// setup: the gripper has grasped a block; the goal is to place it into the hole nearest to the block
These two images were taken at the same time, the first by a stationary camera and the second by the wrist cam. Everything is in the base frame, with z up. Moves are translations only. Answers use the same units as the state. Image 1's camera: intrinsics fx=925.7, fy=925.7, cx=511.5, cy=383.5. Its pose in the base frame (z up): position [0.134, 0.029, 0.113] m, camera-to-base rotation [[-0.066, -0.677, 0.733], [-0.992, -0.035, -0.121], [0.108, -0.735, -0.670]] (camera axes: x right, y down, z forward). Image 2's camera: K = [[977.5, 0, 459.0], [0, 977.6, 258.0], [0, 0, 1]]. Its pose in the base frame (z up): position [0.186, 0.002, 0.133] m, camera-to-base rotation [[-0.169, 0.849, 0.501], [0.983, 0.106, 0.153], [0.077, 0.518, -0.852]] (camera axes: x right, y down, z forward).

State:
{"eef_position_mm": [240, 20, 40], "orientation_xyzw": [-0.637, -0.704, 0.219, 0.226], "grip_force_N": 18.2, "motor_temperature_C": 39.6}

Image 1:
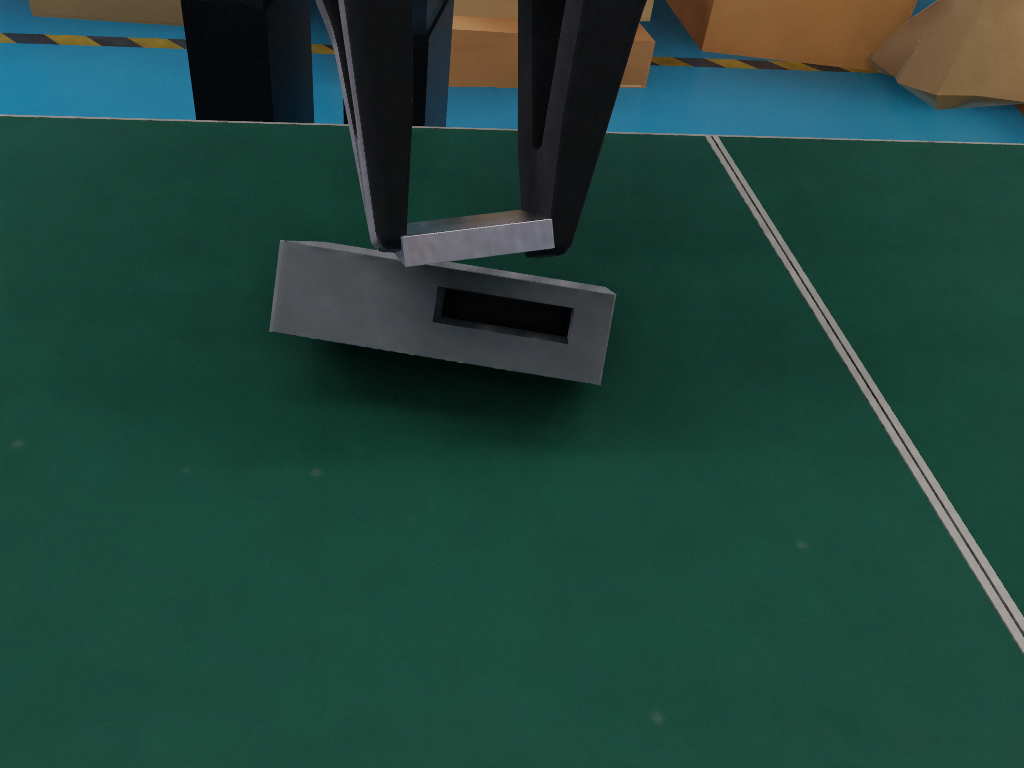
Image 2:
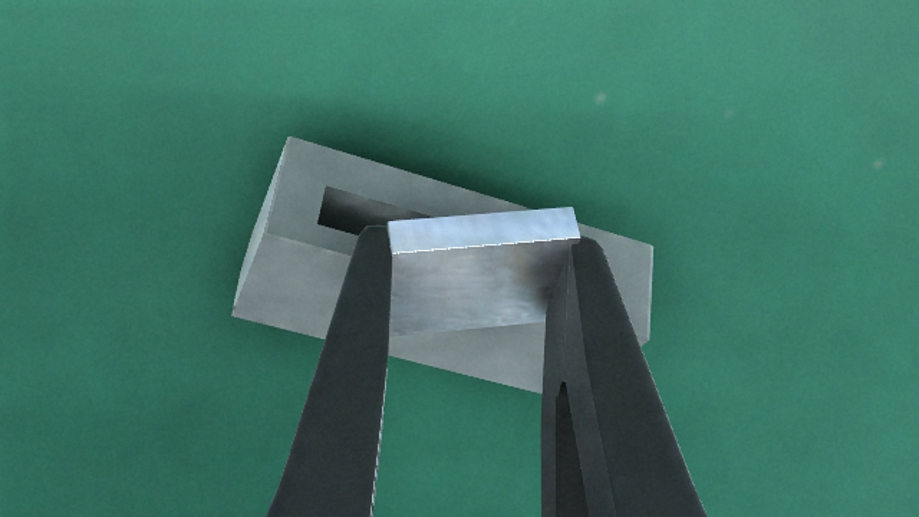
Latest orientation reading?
[-0.637, -0.704, 0.219, 0.226]
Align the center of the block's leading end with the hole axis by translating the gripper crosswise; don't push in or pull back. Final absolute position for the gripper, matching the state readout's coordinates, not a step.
[232, 13, 30]
